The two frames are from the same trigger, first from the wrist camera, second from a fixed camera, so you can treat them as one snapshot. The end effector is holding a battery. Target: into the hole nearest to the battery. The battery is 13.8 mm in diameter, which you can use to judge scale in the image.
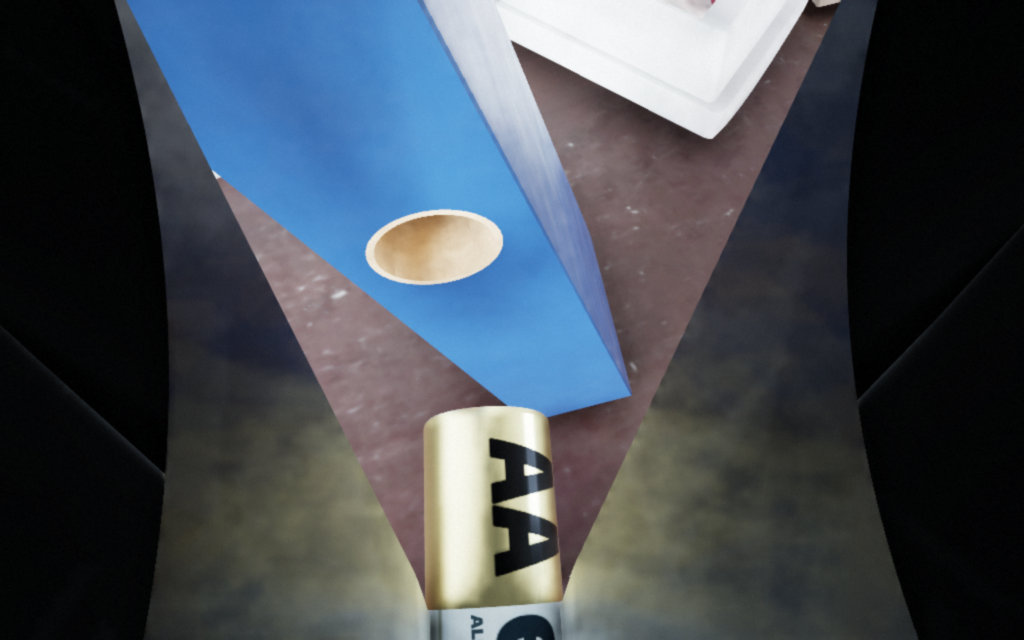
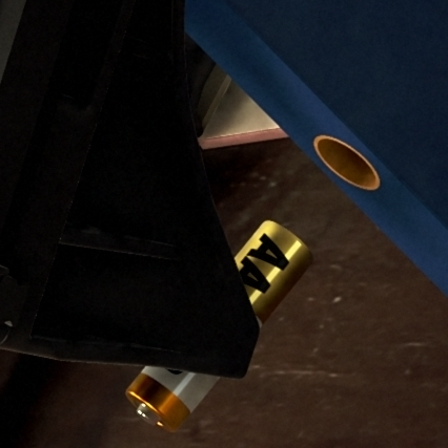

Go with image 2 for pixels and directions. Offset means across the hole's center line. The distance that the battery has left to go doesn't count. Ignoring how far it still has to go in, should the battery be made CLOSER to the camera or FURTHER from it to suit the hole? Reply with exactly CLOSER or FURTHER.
FURTHER

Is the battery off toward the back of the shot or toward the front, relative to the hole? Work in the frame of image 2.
Toward the front

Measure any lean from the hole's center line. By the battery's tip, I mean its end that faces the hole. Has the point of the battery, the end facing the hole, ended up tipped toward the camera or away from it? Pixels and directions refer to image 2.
Toward the camera

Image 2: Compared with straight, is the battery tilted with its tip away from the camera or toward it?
It's tilted with its tip toward the camera.

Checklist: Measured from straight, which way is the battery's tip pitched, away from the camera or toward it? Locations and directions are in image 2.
The tip is pitched 7° toward the camera.
